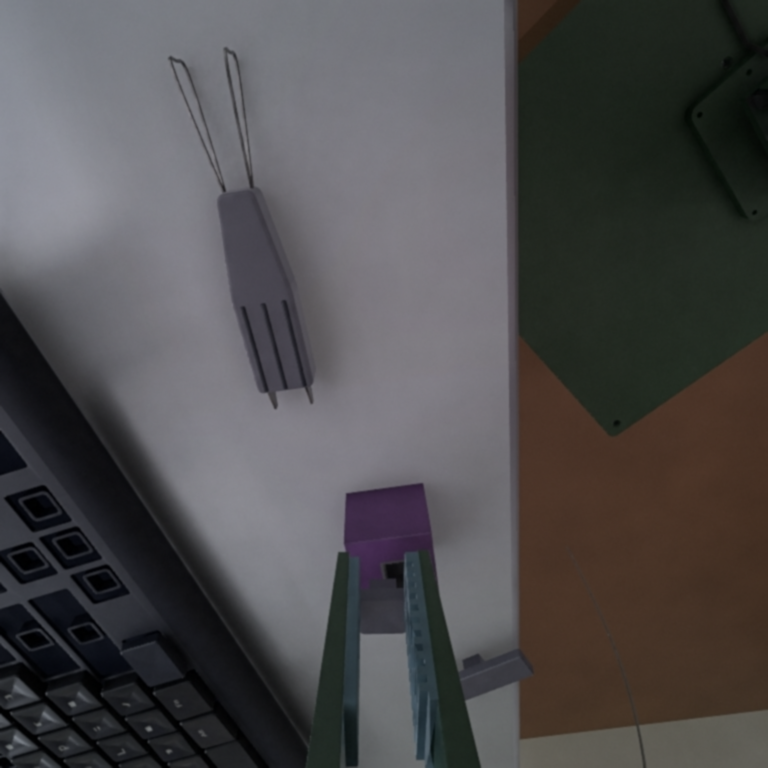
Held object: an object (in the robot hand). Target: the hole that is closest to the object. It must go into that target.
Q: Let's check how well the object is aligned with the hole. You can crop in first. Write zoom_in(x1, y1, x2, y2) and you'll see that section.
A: zoom_in(320, 500, 470, 650)
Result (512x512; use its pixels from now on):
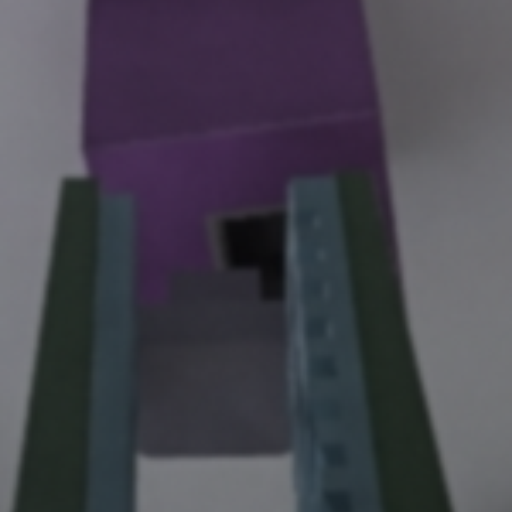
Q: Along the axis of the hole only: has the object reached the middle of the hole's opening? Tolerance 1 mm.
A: No
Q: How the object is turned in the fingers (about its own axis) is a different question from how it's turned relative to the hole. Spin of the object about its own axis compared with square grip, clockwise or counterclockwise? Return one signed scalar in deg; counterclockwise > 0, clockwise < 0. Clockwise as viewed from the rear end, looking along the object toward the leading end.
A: 0
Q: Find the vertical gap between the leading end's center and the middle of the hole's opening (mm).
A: 7 mm
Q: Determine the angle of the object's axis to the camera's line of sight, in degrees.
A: 48°
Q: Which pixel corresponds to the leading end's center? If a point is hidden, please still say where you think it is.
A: (213,302)
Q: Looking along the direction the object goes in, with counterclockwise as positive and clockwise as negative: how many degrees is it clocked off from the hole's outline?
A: -9°
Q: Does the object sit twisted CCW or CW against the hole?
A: It sits twisted 9° CW.
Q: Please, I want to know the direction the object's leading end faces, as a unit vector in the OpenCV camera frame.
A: [-0.03, -0.44, 0.90]
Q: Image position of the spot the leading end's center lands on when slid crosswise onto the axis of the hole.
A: (295,318)
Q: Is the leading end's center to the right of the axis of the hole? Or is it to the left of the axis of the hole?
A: Left
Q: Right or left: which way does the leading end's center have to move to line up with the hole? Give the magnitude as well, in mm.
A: Right, 8 mm
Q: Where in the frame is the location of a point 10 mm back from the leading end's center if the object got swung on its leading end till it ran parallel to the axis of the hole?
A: (216,391)
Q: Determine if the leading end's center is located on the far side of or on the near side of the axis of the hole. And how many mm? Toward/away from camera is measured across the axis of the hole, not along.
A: Near side, 3 mm
